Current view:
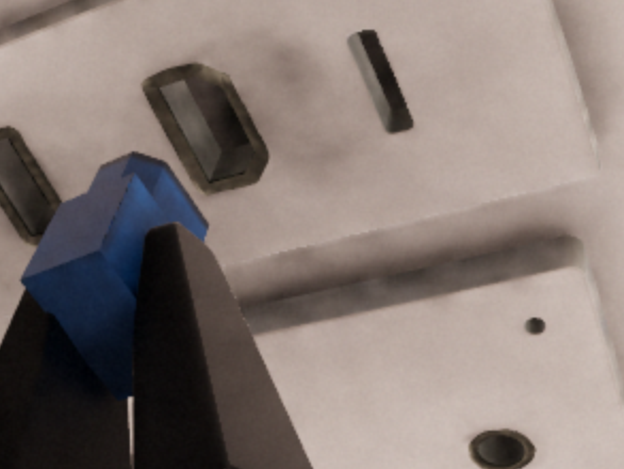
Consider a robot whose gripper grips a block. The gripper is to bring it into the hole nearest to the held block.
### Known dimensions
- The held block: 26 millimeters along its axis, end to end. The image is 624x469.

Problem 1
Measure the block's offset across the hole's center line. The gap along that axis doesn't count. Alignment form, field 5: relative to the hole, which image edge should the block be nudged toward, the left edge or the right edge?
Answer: Right edge

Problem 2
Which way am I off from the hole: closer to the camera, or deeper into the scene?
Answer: Closer to the camera.

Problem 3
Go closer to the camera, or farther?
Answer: Farther.
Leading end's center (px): [161, 204]
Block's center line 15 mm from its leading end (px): [132, 273]
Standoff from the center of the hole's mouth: 24 mm
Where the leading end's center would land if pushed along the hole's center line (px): [201, 114]
